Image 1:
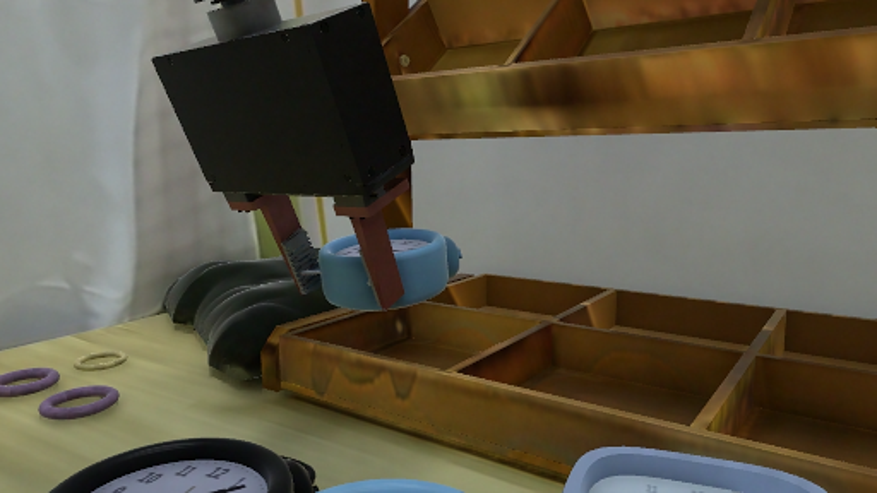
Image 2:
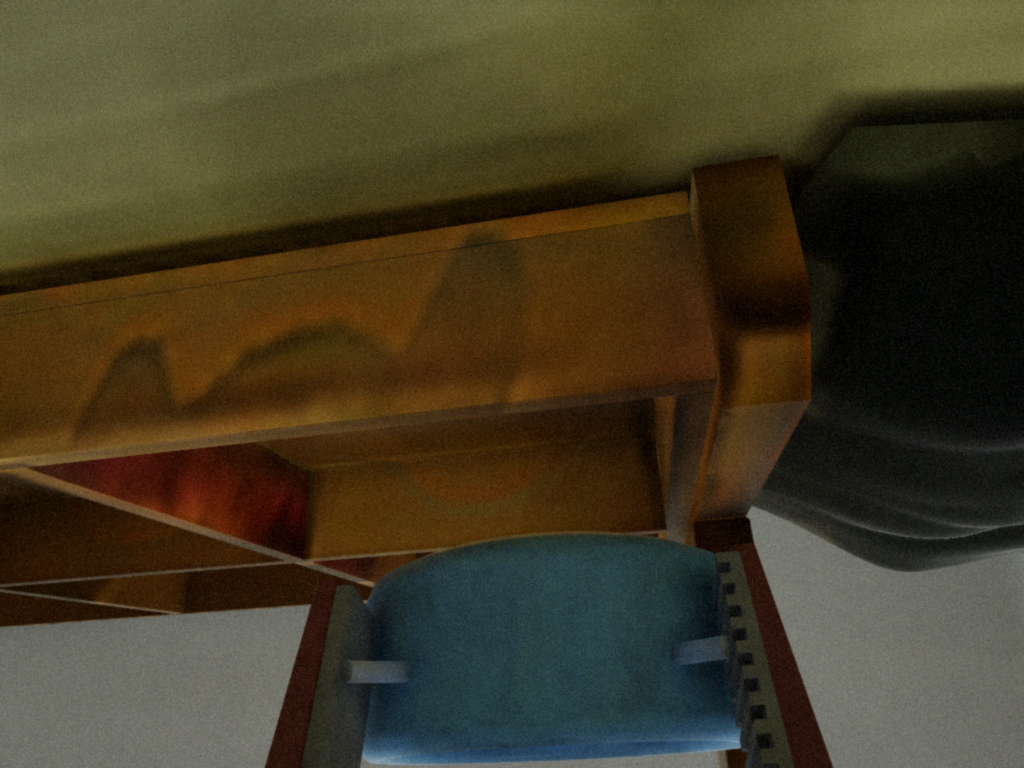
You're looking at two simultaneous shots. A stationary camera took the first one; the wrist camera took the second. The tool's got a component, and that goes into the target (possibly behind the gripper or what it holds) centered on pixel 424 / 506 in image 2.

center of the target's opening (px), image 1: [421, 328]
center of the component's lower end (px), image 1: [387, 293]
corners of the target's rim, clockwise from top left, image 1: [291, 334], [405, 299], [544, 321], [445, 370]
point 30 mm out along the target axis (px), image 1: [420, 284]
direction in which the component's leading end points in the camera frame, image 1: [0.09, 0.97, 0.23]
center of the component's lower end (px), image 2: [551, 578]
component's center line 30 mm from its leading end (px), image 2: [560, 715]
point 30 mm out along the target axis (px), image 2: [425, 630]
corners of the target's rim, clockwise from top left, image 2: [20, 467], [678, 394], [668, 529], [303, 559]
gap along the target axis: 19.8 mm
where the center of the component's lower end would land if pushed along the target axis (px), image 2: [545, 497]
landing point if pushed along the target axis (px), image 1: [388, 320]
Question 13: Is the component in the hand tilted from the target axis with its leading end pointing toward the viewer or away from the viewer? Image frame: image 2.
away
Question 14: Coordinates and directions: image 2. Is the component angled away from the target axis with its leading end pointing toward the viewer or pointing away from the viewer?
away
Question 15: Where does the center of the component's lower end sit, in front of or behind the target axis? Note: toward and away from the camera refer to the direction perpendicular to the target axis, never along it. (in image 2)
in front
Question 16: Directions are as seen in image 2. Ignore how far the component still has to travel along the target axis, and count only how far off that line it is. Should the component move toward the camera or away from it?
away
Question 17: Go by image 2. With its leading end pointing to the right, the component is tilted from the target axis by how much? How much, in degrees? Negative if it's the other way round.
1
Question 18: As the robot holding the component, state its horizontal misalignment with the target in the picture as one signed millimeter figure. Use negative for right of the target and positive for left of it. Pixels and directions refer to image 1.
+22.9 mm
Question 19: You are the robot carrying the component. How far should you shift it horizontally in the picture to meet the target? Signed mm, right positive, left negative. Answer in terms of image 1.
+22.9 mm
